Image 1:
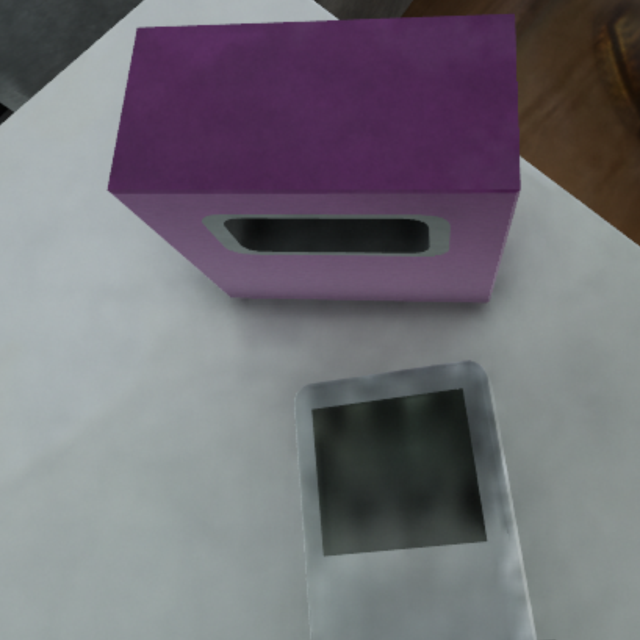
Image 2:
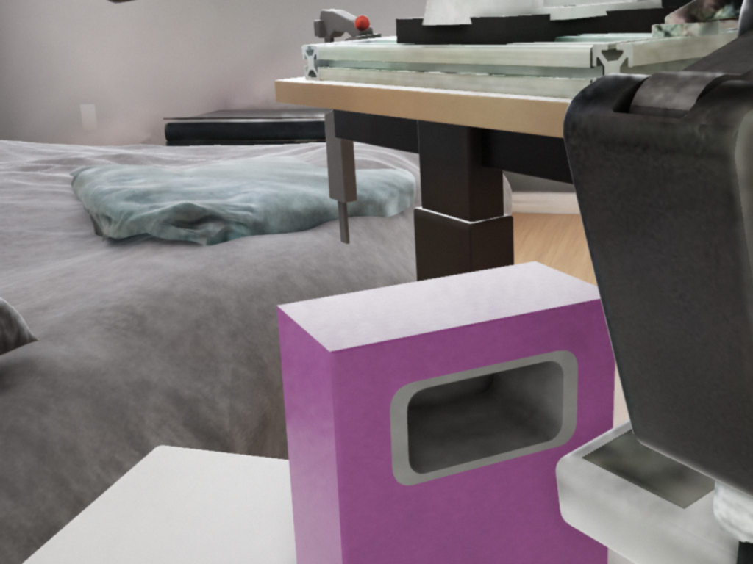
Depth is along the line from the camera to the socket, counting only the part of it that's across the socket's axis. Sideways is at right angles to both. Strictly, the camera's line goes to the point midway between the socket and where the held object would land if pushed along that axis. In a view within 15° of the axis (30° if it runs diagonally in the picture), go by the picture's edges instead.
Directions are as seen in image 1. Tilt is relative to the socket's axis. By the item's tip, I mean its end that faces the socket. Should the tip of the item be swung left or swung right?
It should be swung right.

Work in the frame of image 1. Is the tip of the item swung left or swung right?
It's swung left.

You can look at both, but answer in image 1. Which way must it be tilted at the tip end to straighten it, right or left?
right

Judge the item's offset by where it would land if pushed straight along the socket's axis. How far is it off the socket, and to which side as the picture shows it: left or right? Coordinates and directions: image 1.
15.7 mm to the right

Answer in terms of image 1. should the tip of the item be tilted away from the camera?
no

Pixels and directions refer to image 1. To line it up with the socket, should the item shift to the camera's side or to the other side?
the other side

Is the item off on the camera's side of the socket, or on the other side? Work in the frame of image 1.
the camera's side

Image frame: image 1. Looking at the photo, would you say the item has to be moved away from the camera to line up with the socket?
Yes
